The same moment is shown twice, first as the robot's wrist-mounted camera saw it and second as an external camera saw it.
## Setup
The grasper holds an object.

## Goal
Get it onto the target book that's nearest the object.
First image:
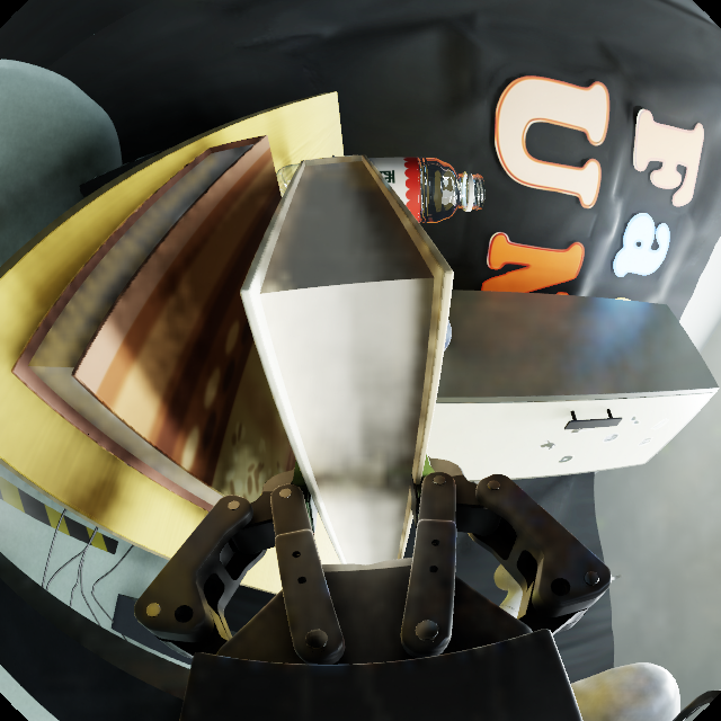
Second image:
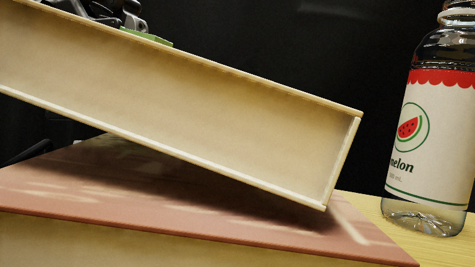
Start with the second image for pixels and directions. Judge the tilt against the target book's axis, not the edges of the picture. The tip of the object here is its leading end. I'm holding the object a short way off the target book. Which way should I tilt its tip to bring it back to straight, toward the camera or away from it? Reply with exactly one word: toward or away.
toward
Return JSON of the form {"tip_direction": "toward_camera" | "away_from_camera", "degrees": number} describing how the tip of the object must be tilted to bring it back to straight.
{"tip_direction": "toward_camera", "degrees": 3}
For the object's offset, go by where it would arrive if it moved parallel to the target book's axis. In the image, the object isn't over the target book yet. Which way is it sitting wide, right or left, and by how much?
Left, 8 mm
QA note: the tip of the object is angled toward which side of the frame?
Left
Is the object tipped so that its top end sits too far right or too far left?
right
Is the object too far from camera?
Yes
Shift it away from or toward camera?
Toward
